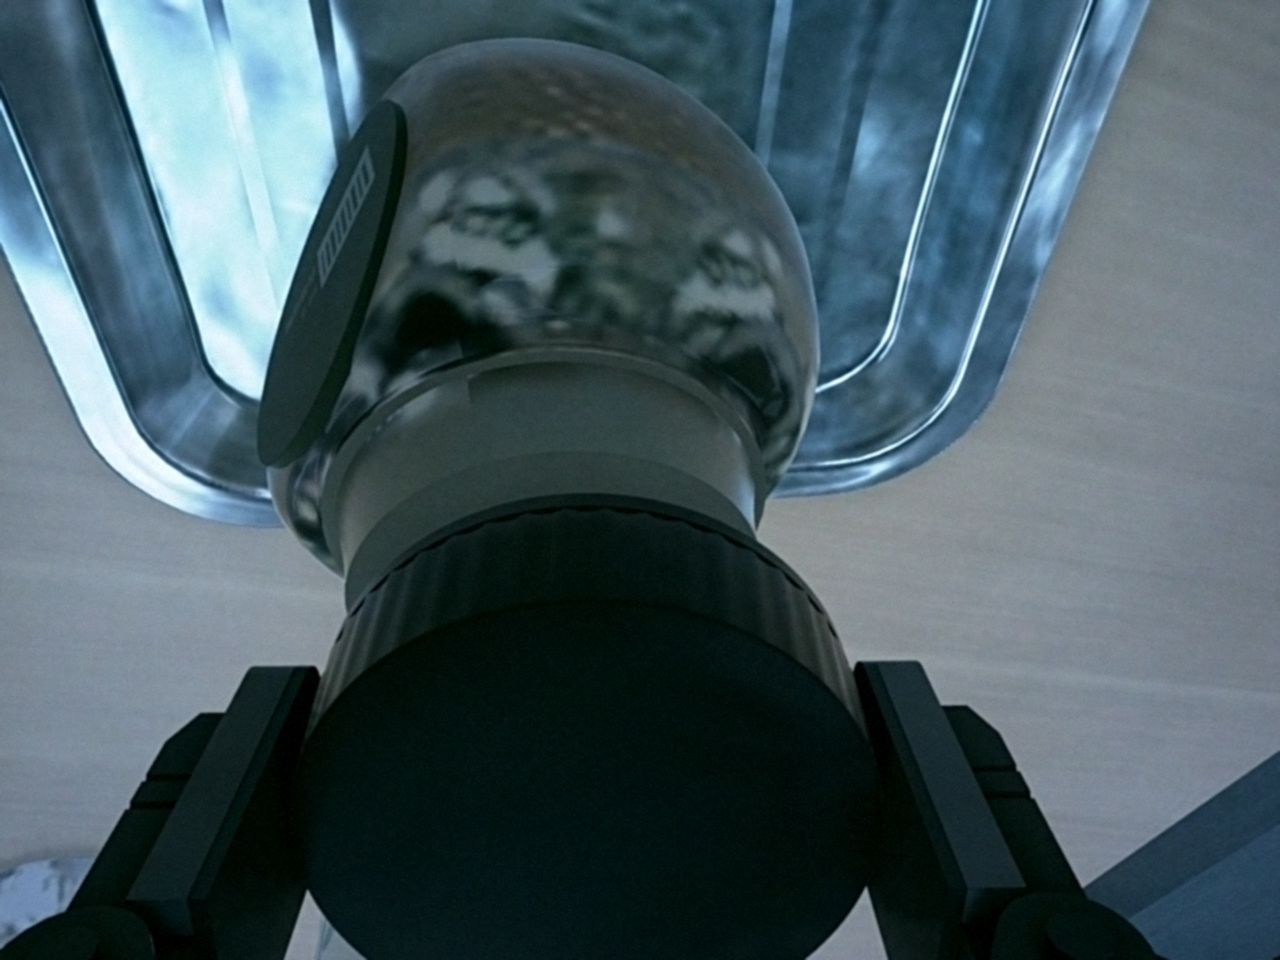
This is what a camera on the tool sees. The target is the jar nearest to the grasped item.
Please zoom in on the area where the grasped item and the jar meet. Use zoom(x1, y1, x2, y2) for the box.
zoom(240, 170, 1030, 960)
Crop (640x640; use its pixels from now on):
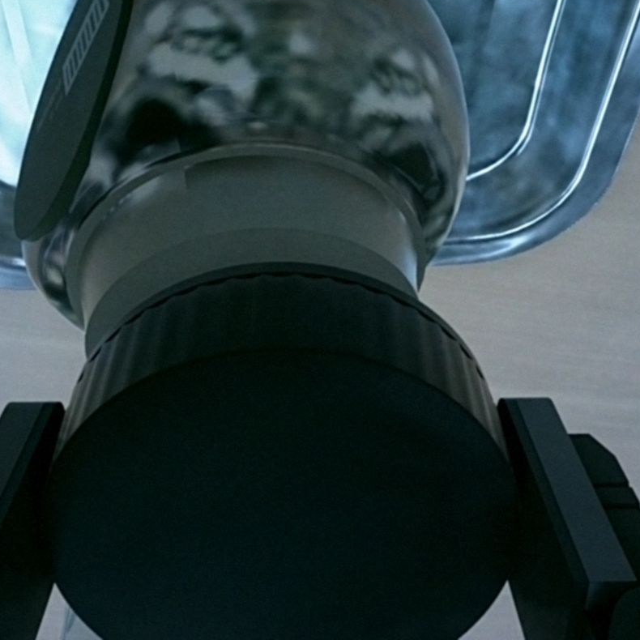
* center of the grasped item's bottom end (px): (283, 444)
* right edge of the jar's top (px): (423, 327)

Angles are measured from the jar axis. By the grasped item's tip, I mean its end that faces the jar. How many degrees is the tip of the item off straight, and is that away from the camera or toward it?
19°, away from the camera

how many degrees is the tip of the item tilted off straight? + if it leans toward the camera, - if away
-19°
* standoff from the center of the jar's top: 18.9 mm
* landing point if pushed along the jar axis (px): (272, 343)
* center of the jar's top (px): (257, 345)

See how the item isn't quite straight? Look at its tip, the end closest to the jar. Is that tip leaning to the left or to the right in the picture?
Right
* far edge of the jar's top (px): (266, 434)
